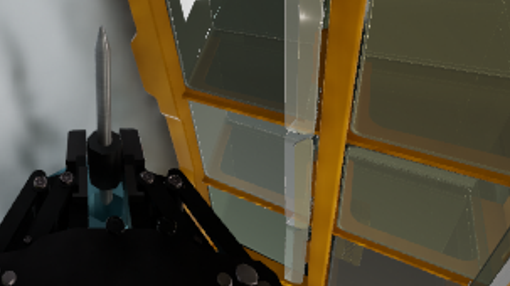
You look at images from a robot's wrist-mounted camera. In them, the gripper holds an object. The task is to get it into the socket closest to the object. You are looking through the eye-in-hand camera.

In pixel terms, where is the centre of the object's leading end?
x=105, y=202

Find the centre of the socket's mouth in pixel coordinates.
x=105, y=205

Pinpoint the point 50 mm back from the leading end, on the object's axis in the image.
x=103, y=111

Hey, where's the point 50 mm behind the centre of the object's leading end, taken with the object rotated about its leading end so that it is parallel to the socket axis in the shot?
x=104, y=99

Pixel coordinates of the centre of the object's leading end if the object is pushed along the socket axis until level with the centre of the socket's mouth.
x=105, y=206

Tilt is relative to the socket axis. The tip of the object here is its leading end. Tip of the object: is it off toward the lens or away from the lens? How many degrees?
Away from the lens, 10°

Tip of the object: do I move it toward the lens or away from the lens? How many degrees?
Toward the lens, 10°

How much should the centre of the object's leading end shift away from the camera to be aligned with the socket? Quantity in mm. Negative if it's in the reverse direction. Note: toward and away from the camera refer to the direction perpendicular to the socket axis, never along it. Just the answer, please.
0.1

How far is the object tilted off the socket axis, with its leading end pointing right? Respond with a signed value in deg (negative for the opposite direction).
1
